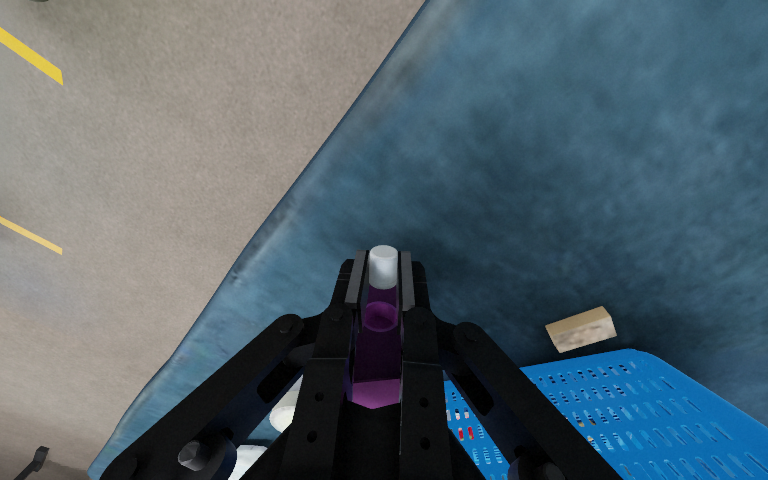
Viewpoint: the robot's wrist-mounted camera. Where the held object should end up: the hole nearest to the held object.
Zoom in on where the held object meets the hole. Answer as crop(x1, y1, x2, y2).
crop(320, 240, 440, 360)
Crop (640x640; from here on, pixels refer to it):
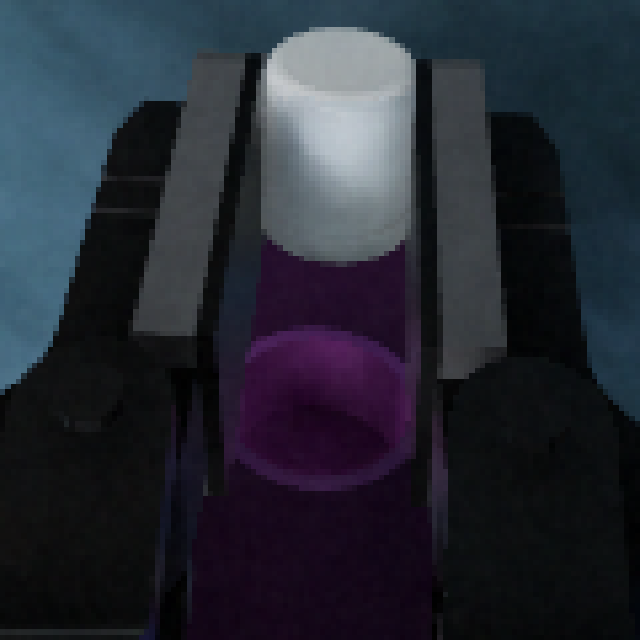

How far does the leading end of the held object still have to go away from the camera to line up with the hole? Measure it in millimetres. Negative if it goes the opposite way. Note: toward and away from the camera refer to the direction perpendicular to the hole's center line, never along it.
-2.5

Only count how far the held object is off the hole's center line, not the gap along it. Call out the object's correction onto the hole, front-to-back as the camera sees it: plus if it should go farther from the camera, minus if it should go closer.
-2.5 mm

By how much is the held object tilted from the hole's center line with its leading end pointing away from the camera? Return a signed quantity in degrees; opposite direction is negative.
-1
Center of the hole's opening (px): (319, 403)
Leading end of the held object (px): (335, 213)
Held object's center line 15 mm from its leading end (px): (341, 92)
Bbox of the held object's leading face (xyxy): [257, 167, 413, 265]
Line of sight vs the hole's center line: 43°
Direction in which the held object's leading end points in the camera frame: [-0.04, 0.88, 0.48]
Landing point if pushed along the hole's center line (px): (322, 386)
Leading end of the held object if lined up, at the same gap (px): (332, 229)
